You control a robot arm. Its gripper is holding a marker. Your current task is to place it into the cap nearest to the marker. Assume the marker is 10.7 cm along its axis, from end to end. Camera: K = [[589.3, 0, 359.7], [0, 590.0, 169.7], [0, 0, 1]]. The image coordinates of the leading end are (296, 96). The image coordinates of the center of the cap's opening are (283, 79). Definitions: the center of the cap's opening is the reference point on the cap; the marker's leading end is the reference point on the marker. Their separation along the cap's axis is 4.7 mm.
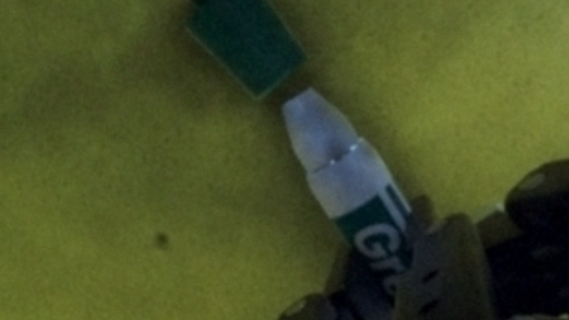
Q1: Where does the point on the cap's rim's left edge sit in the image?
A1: (259, 99)
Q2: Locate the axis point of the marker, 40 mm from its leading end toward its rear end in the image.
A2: (387, 238)
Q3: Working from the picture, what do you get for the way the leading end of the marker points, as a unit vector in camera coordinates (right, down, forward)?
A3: [-0.53, -0.83, -0.17]
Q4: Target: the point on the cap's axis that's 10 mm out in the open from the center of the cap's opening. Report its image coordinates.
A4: (311, 112)
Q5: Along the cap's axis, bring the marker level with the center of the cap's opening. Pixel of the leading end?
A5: (282, 80)
